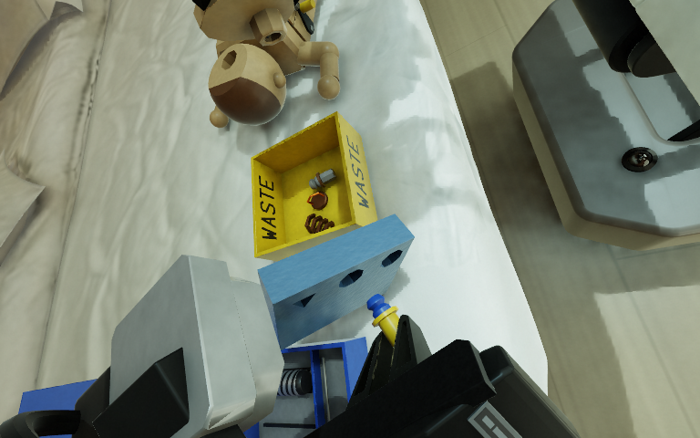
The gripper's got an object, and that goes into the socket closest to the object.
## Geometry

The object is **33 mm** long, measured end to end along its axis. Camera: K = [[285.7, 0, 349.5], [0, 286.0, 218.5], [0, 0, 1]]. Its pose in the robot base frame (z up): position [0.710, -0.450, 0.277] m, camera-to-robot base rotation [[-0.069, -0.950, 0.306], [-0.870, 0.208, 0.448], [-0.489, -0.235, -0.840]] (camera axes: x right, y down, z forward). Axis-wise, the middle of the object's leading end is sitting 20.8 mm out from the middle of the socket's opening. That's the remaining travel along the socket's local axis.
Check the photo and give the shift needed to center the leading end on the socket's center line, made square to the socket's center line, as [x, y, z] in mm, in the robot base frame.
[-2.6, 4.3, 0.9]

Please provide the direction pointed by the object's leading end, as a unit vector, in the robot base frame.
[0.85, 0.52, 0.05]

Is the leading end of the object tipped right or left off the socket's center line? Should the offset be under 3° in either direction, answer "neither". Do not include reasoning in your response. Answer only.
neither

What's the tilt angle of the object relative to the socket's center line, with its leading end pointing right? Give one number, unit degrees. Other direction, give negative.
-1

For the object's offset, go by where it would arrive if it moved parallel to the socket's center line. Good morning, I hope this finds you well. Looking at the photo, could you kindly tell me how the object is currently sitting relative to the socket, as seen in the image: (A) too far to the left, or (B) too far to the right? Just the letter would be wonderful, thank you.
B

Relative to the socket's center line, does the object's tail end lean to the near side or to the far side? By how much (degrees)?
far side, 3°

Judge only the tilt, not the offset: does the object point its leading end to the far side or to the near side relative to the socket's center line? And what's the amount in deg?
near side, 3°

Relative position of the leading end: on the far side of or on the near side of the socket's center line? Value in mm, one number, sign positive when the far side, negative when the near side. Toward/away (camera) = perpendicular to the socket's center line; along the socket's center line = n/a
-1

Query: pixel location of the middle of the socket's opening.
(351, 278)

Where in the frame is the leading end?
(372, 298)

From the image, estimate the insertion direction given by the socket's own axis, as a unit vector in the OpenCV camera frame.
[-0.52, -0.70, 0.50]

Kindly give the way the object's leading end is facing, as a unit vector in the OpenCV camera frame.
[-0.54, -0.71, 0.45]

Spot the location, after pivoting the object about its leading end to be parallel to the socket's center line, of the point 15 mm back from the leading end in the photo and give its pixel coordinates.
(385, 317)

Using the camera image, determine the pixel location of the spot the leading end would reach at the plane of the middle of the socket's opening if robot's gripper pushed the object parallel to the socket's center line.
(356, 274)

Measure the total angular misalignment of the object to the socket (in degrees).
3°
